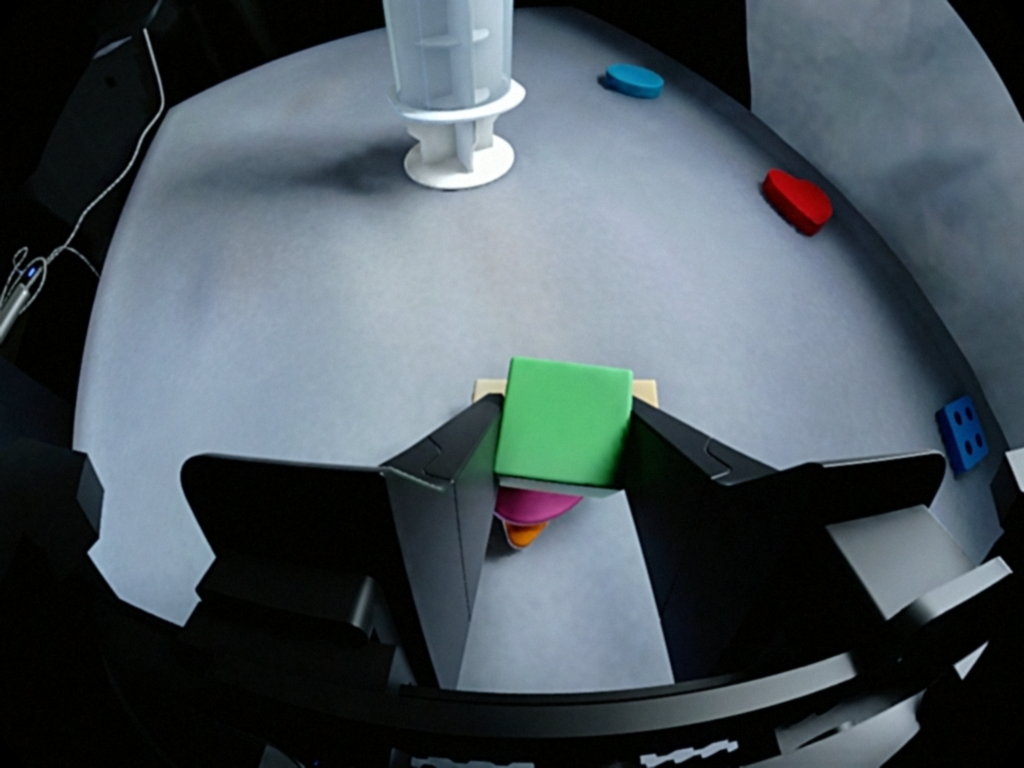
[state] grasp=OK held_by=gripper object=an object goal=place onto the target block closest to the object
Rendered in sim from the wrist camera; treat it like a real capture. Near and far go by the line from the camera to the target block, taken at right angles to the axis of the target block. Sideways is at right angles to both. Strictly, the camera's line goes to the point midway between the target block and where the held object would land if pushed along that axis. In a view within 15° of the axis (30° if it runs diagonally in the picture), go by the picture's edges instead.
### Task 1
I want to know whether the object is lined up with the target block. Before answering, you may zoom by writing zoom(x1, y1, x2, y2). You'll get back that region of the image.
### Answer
zoom(310, 220, 680, 590)
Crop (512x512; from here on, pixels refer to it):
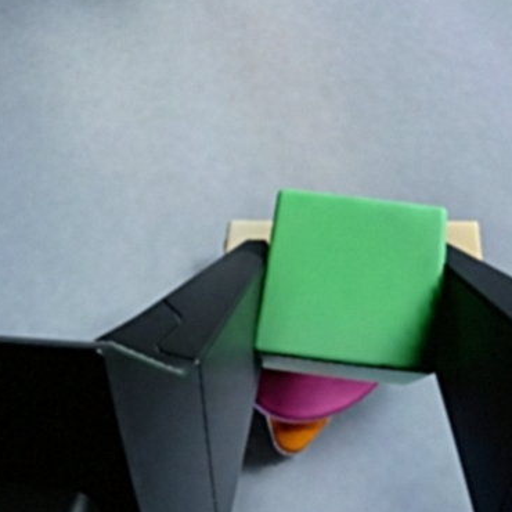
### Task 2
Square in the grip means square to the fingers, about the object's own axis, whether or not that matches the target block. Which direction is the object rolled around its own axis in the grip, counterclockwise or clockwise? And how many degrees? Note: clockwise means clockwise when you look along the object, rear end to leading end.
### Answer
clockwise, 7°
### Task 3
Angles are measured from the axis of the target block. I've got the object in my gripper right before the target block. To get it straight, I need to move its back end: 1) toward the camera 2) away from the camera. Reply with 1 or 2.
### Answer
2
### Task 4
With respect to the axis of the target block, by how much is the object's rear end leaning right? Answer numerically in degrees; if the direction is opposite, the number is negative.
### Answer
0
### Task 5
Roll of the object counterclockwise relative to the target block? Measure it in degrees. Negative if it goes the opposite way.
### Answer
-9
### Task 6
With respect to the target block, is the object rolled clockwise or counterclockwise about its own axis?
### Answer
clockwise
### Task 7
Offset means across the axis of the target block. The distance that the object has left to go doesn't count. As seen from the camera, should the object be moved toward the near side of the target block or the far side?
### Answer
far
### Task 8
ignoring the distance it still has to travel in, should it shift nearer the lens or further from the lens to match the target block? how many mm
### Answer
further from the lens, 11.7 mm
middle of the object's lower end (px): (343, 309)
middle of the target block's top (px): (356, 265)
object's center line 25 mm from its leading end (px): (353, 278)
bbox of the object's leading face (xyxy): [261, 234, 420, 386]
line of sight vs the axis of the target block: 24°
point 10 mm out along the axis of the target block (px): (362, 246)
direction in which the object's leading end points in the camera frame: [0.04, 0.33, 0.94]
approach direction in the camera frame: [-0.02, 0.45, 0.89]
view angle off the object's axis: 12°
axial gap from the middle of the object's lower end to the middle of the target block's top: 3.7 mm
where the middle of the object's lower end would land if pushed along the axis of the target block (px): (341, 315)
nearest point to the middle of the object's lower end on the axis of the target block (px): (358, 258)
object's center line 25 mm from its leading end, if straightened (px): (361, 260)
